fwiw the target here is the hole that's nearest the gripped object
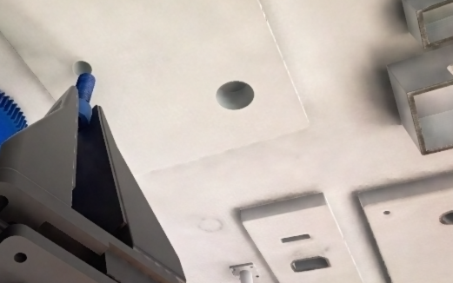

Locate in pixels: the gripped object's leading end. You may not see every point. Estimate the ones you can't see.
x=86, y=79

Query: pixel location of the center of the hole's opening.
x=82, y=69

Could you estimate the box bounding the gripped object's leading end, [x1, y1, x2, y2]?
[78, 72, 95, 86]

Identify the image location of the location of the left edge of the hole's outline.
x=72, y=66

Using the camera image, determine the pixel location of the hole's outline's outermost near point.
x=84, y=61

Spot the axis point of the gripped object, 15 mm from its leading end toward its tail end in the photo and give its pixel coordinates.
x=80, y=100

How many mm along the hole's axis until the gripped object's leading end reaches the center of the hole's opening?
7 mm

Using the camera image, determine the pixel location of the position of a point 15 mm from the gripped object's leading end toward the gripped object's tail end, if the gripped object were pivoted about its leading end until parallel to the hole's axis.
x=80, y=100

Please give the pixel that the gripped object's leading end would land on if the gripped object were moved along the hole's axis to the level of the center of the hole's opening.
x=89, y=70
